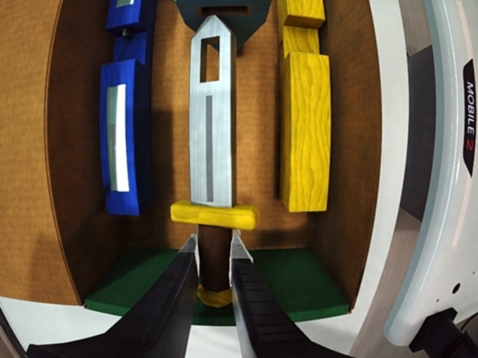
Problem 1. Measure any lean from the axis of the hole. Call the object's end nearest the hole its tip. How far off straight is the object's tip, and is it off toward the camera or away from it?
2°, away from the camera
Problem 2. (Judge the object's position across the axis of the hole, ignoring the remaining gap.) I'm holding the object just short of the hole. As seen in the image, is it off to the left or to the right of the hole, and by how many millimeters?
To the left, 5 mm
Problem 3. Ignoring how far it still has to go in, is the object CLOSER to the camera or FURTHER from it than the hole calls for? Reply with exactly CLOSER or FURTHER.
FURTHER
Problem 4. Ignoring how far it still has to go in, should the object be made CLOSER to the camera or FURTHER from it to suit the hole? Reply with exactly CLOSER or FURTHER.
CLOSER
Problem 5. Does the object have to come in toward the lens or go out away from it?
in
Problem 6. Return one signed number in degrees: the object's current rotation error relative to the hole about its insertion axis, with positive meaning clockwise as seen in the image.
-17
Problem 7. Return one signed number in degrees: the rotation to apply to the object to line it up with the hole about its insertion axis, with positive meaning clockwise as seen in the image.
17
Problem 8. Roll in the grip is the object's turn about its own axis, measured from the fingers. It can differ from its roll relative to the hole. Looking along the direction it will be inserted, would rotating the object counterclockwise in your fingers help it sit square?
No
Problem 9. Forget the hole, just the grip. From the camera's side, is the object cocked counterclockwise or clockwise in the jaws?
counterclockwise
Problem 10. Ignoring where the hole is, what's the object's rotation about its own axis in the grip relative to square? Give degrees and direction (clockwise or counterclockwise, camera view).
17° counterclockwise
